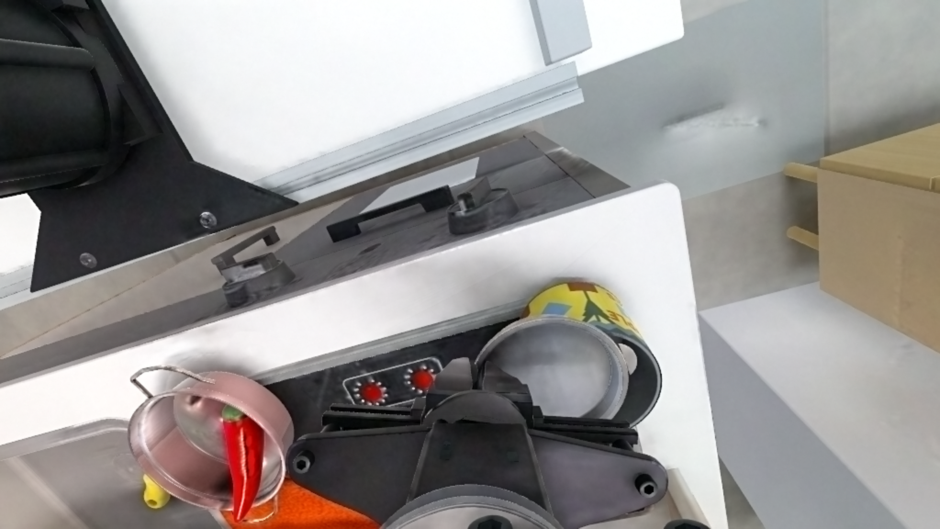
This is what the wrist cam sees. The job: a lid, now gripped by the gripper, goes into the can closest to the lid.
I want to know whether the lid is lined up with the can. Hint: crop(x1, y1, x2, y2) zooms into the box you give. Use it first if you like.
crop(290, 79, 740, 529)
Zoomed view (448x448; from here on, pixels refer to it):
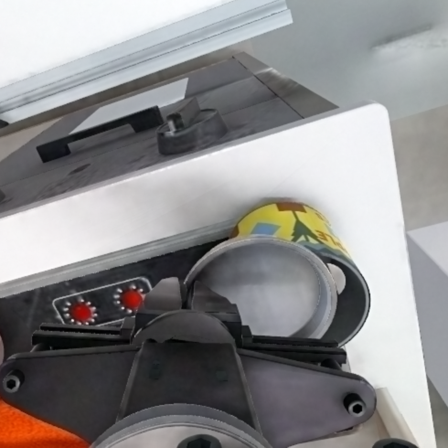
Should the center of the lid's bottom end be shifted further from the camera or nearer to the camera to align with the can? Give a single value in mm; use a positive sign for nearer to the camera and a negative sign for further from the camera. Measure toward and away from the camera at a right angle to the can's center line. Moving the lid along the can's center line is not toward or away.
-21.5
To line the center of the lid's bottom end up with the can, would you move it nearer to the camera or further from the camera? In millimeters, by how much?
Further, 21.5 mm
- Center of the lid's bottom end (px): x=254, y=292
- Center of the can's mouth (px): x=301, y=308
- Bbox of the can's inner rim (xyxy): [238, 255, 365, 355]
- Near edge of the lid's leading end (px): x=237, y=236
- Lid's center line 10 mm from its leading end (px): x=257, y=307
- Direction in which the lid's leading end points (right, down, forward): [0.04, -0.37, 0.93]
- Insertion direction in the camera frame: [0.05, -0.38, 0.92]
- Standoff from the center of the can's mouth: 8.6 mm
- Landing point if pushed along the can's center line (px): x=252, y=280
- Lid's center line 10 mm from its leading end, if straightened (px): x=257, y=307
